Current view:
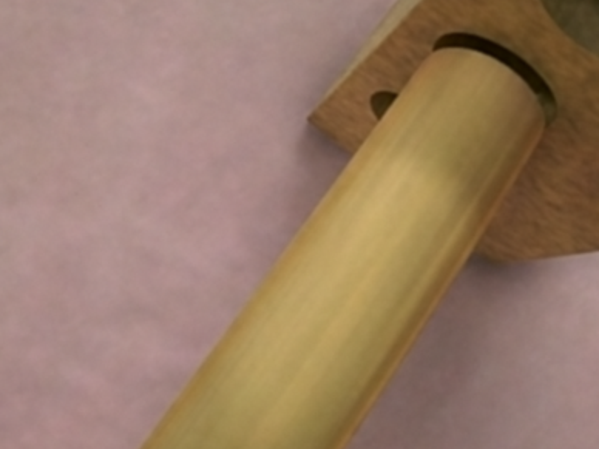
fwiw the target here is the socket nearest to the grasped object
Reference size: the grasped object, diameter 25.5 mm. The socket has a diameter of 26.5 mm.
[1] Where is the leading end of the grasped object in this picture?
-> (484, 95)
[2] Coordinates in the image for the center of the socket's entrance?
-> (493, 83)
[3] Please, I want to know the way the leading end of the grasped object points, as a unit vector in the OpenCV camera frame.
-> [0.55, -0.74, 0.38]
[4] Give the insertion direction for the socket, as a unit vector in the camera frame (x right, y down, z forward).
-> [0.56, -0.78, 0.29]
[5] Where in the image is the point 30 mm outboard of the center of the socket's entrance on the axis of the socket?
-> (407, 212)
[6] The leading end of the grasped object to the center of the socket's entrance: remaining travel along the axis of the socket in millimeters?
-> 3.2 mm
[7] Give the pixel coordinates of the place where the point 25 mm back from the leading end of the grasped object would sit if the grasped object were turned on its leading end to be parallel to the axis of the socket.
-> (412, 203)
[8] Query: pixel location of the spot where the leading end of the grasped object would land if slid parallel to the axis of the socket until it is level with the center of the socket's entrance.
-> (493, 82)
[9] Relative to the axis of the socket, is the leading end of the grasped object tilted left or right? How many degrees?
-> 0°
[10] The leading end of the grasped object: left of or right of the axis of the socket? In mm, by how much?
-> 0.1 mm left
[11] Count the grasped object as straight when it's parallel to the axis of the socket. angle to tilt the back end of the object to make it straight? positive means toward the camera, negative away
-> -5°
